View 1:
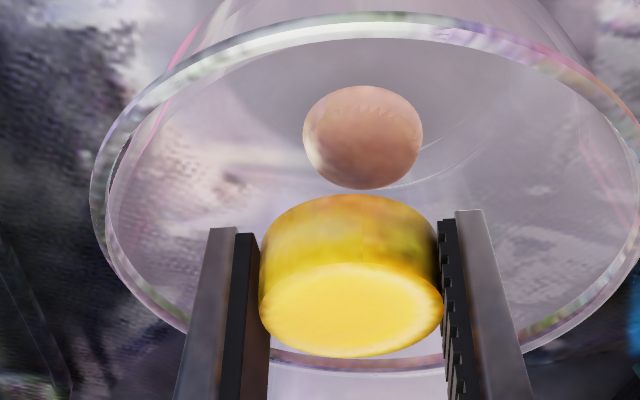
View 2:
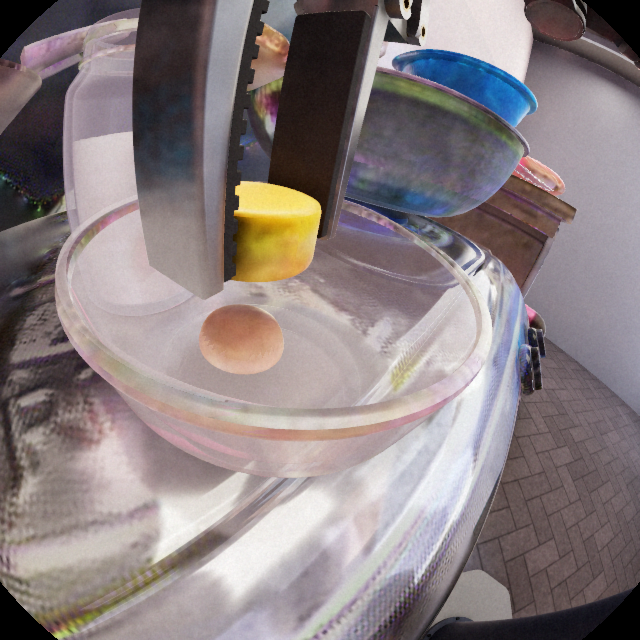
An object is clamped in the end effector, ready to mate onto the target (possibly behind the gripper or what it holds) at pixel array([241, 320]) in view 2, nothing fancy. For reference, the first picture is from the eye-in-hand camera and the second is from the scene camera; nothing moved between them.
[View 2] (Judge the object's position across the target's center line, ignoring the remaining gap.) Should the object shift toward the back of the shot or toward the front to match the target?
Toward the front

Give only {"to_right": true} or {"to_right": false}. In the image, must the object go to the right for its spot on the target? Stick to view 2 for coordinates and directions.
{"to_right": false}

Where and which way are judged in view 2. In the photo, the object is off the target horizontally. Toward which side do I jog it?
The left side
